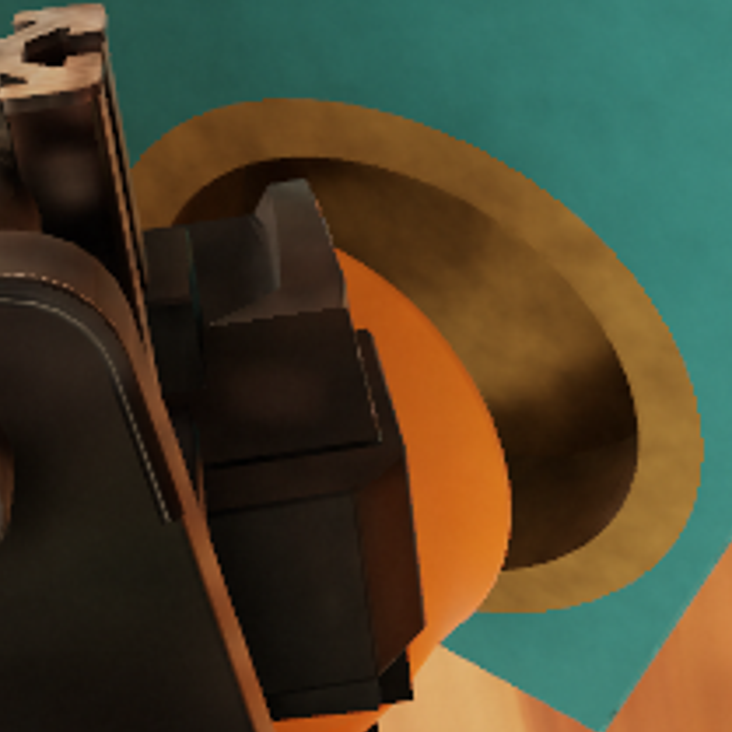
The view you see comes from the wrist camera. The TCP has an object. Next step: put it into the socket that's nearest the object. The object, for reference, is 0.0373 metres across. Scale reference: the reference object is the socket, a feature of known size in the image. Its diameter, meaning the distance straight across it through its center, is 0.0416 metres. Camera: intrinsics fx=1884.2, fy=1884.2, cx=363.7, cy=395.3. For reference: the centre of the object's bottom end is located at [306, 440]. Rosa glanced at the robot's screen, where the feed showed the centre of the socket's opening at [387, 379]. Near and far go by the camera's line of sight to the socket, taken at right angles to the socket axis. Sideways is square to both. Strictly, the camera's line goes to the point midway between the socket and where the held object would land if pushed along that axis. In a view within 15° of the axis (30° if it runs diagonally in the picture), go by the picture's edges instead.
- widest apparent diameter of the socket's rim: 532 px
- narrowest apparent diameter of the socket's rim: 345 px
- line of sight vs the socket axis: 49°
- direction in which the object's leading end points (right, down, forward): [0.54, -0.45, 0.72]
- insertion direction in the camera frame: [0.43, -0.63, 0.64]
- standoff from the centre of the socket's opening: 6.9 mm
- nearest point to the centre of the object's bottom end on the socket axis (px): [348, 436]
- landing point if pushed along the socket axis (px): [346, 384]
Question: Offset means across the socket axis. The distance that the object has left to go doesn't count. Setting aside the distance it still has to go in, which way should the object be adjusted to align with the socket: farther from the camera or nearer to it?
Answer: Nearer
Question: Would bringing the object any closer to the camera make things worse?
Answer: No
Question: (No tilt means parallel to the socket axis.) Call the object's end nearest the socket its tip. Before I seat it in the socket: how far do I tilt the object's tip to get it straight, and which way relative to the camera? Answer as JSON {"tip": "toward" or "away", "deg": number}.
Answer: {"tip": "toward", "deg": 7}
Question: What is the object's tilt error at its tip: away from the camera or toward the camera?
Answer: The tip is off by 7° away from the camera.
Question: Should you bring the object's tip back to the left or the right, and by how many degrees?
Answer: The left, 11°
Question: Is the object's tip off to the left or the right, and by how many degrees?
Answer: The right, 11°
